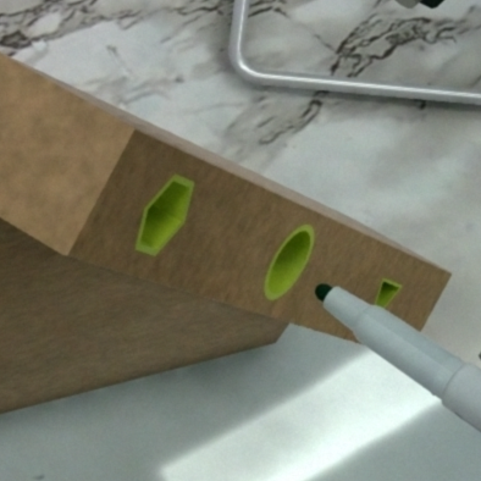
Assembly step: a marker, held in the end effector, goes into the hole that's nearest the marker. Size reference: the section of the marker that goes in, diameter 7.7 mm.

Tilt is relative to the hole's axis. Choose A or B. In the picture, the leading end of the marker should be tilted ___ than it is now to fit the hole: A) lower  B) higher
A
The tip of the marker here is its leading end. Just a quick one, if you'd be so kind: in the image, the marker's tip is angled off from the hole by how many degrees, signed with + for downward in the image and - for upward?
-4°
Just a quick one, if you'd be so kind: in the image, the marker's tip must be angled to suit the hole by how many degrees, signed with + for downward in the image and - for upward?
+4°
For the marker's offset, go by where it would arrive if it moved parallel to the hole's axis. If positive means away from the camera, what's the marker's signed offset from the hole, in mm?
+7.5 mm
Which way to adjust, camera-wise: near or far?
Near.
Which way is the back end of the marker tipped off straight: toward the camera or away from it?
The back end is tipped toward the camera.
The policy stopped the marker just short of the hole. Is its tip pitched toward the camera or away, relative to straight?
Its tip is pitched away from the camera.
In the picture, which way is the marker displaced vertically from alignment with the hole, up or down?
Down
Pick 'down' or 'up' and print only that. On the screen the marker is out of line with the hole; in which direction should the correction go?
up
